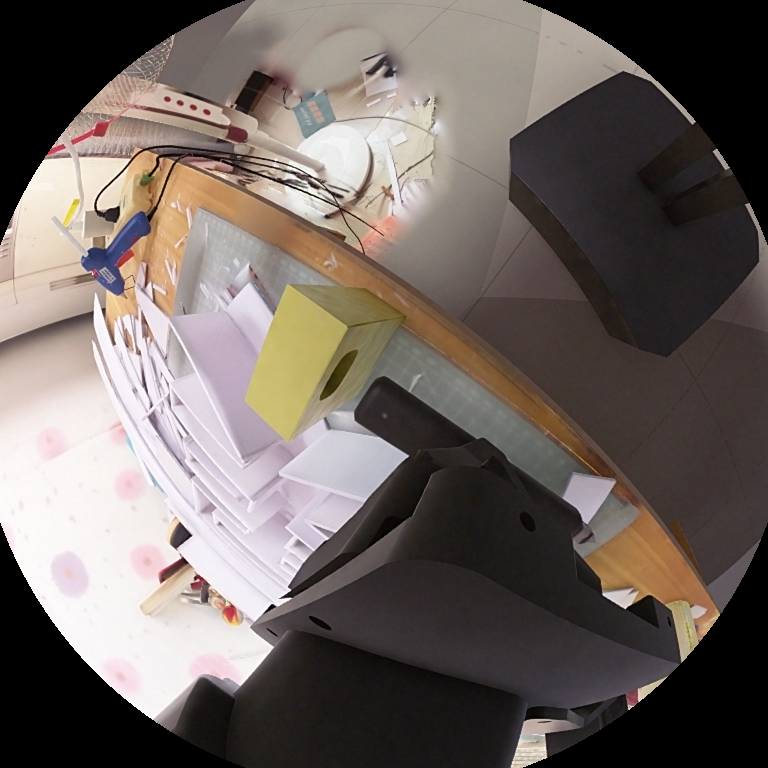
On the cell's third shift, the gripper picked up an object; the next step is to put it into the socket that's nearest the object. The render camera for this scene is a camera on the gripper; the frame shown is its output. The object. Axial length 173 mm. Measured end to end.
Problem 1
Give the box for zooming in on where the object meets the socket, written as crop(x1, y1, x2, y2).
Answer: crop(280, 310, 480, 510)
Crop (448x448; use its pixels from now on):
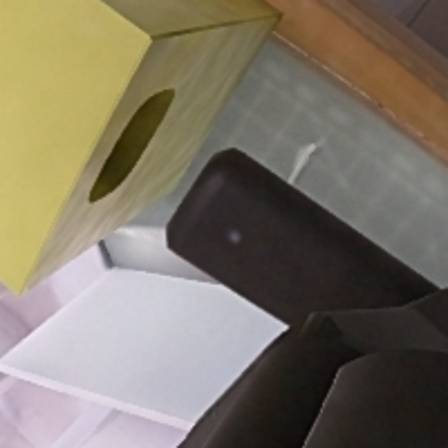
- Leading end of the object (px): [189, 190]
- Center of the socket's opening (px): [131, 146]
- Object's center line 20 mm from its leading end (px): [274, 247]
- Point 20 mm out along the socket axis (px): [213, 211]
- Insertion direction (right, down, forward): [-0.79, -0.60, 0.13]
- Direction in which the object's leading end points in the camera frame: [-0.83, -0.56, 0.00]
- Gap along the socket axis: 13 mm
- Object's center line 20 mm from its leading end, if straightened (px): [270, 254]
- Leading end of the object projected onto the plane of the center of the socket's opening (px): [138, 150]

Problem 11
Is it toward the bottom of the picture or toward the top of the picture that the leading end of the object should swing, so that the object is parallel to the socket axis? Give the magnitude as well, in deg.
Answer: 4° up

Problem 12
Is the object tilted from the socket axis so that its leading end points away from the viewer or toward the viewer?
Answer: Toward

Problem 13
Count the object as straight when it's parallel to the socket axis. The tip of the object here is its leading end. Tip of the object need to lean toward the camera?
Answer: No
